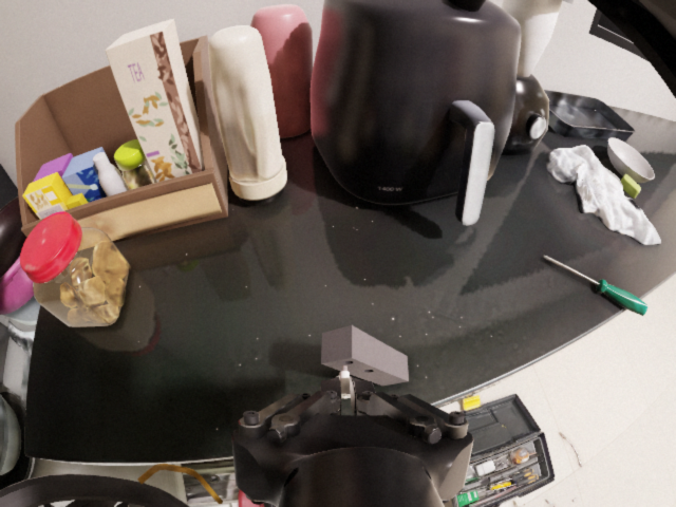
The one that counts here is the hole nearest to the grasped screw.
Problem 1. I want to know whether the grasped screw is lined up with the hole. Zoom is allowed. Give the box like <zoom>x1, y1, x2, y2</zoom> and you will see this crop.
<zoom>290, 310, 400, 420</zoom>
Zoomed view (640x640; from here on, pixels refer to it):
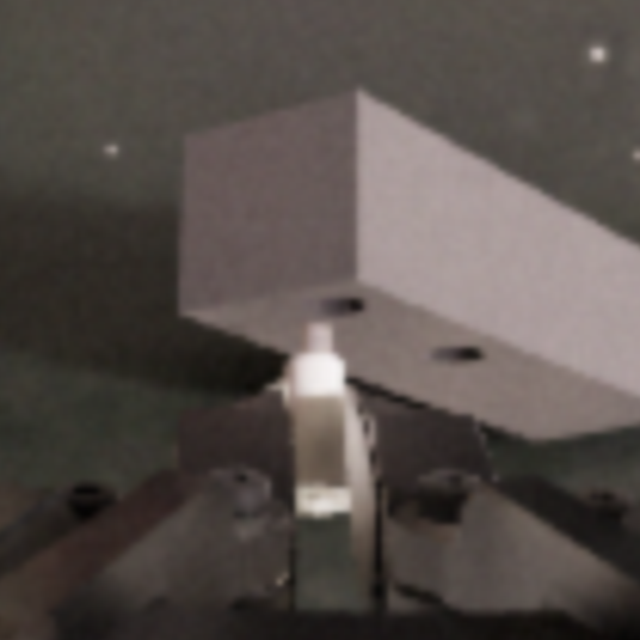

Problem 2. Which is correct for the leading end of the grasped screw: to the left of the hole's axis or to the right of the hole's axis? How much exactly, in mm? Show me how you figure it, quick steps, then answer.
Leading end at [315, 326], hole at [332, 306]
Gap along the axis ≈ 2.7 mm
Pushed straight in, it lands at [315, 305]
Its miss has a component of 16.9 px to the left
Scale that way ≈ 8.07 px/mm
Offset = 16.9 / 8.07 = 2.1 mm
Answer: Left, 2.1 mm

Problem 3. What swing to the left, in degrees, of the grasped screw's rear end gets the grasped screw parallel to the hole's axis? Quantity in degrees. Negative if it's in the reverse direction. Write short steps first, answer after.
Leading end at [315, 326]
20 mm back along its center line: [315, 474]
If it were straight, that would be at [313, 480]
The difference has a component of 2.2 px to the right
At about 8.41 px/mm, that's 2.2 / 8.41 = 0.3 mm
Its rear end leans asin(0.3 / 20) = 1° that way, so its leading end points to the left
Answer: 1
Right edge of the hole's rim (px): [366, 306]
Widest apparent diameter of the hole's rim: 68 px
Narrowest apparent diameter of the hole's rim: 19 px
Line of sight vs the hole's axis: 73 degrees
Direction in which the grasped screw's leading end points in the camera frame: [0.01, -0.72, 0.70]
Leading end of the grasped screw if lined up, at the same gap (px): [332, 326]
